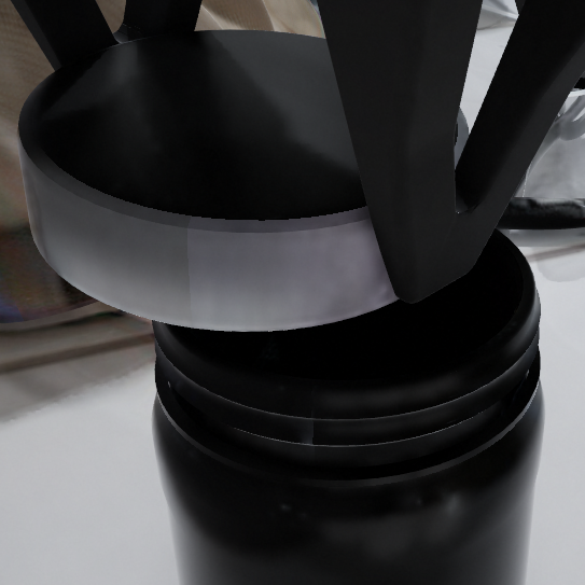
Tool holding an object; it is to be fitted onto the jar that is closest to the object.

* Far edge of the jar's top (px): [341, 187]
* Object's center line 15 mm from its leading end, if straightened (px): [250, 119]
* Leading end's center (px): [256, 206]
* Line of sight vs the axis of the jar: 58°

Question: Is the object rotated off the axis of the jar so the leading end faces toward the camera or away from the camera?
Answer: Away

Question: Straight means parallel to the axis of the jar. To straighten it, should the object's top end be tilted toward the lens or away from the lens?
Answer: Away from the lens, 3 degrees.

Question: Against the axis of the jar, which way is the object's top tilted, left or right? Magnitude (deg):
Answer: Right, 3°
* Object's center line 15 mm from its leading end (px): [255, 122]
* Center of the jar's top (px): [351, 275]

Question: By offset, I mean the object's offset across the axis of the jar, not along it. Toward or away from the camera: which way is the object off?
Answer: Away from the camera

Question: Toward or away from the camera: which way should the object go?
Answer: Toward the camera
